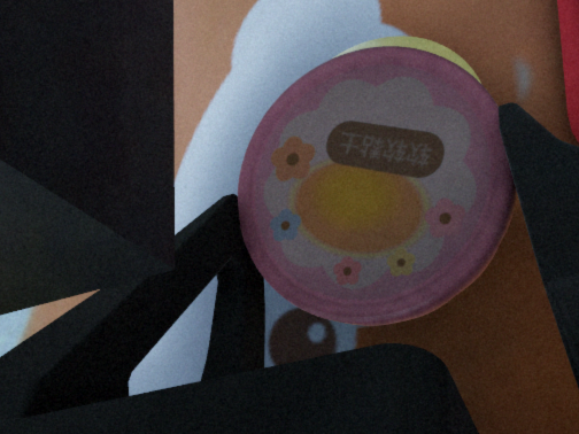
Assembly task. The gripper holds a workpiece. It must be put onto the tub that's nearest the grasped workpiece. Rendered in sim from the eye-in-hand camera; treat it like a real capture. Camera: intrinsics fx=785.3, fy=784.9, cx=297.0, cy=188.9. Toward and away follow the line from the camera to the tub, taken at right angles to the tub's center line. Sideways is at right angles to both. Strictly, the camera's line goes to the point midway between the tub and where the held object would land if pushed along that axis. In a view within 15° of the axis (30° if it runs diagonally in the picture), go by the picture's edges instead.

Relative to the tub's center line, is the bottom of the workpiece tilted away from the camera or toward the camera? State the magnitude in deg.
4 degrees away
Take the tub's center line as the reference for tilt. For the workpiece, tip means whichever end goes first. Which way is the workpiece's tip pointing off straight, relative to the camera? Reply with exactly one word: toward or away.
away
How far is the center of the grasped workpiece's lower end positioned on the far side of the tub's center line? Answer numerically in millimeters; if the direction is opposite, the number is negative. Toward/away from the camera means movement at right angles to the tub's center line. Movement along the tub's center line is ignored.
-12.9
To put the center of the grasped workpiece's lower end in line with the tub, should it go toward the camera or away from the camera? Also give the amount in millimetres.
12.9 mm away
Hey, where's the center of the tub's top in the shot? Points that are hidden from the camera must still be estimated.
(375, 139)
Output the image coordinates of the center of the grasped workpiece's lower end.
(377, 189)
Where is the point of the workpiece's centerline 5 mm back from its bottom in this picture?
(369, 181)
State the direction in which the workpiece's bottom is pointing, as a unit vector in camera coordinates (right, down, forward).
[0.41, 0.30, 0.86]
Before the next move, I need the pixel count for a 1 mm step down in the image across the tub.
4.5
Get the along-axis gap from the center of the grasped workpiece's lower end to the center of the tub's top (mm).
6.4
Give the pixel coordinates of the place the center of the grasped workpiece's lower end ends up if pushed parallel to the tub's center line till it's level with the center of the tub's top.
(388, 198)
